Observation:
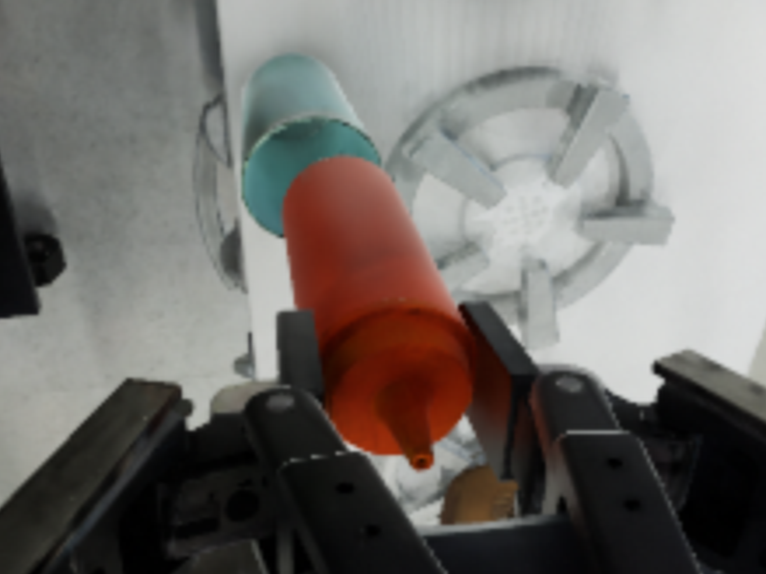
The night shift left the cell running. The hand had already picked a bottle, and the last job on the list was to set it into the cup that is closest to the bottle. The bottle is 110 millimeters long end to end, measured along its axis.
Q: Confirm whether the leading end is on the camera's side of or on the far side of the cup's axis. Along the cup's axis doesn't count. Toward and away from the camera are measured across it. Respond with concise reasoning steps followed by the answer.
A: Leading end at (340, 210), cup at (312, 182)
Gap along the axis ≈ 34.0 mm
Pushed straight in, it lands at (324, 154)
Its miss has a component of 24.0 px towards the camera
Scale that way ≈ 2.67 px/mm
Offset = 24.0 / 2.67 = 9.0 mm
So: Camera's side
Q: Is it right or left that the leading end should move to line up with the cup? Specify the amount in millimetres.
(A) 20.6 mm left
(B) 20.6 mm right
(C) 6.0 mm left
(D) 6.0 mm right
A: C
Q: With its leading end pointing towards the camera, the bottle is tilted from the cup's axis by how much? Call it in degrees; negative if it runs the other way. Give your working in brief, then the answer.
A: If it were straight, the bottle would be seen about 34° from end-on
It's seen about 25° from end-on
Its back end leans 34 - 25 = 9° towards the camera, so its leading end points away from the camera
So: -9
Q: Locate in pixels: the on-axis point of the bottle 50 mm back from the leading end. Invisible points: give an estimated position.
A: (368, 296)
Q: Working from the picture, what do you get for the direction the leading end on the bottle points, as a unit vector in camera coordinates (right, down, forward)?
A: [-0.05, -0.45, 0.89]
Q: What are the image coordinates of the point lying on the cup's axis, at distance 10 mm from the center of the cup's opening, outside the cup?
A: (316, 198)
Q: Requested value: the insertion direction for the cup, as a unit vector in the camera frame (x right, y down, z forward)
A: [-0.09, -0.58, 0.81]
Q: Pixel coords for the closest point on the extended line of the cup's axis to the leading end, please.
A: (327, 241)
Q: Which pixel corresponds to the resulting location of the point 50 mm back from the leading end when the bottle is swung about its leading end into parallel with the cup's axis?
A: (373, 323)
